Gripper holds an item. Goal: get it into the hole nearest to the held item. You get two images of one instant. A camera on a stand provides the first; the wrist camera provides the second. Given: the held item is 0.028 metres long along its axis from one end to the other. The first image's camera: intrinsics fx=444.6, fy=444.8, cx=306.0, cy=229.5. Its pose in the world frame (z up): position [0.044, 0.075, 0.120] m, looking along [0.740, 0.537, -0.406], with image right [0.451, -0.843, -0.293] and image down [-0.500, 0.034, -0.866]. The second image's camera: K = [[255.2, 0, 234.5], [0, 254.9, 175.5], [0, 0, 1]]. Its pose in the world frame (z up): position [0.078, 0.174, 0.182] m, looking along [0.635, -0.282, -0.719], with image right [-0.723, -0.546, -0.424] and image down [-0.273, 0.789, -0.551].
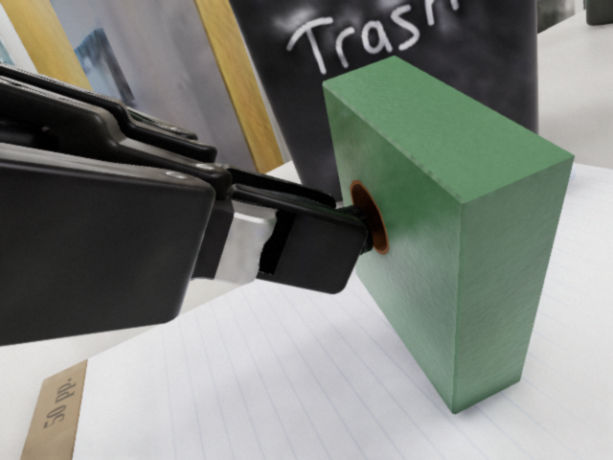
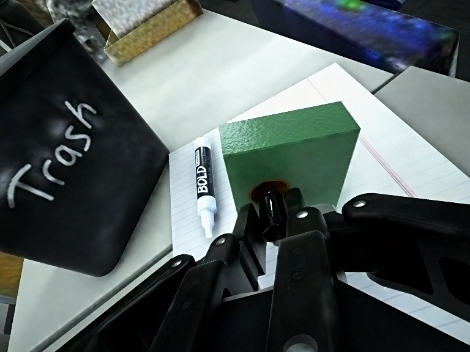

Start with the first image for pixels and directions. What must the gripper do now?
Tilt the item's rear end 4° down in the image, pivoting on its leading end. Shift the item 2.0 mm up in the image and 1.8 mm closer to the camera. Then push it straight in.
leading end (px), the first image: [363, 227]
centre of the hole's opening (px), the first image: [368, 217]
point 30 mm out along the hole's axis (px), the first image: [276, 256]
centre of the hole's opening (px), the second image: [269, 193]
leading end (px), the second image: [270, 198]
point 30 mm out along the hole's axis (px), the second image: [283, 241]
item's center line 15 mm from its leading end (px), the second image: [276, 220]
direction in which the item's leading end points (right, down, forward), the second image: [-0.09, -0.71, 0.70]
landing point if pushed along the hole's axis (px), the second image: [269, 195]
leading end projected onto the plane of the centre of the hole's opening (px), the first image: [369, 224]

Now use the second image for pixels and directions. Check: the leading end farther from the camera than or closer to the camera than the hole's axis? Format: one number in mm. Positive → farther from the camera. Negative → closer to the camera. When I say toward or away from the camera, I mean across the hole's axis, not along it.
2.7

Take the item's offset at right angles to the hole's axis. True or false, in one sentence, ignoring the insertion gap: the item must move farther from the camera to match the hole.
False, it must not move farther from the camera.

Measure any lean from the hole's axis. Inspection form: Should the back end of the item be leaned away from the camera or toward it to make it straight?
The back end should be leaned 4° away from the camera.

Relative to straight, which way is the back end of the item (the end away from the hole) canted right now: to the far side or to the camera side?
Camera side
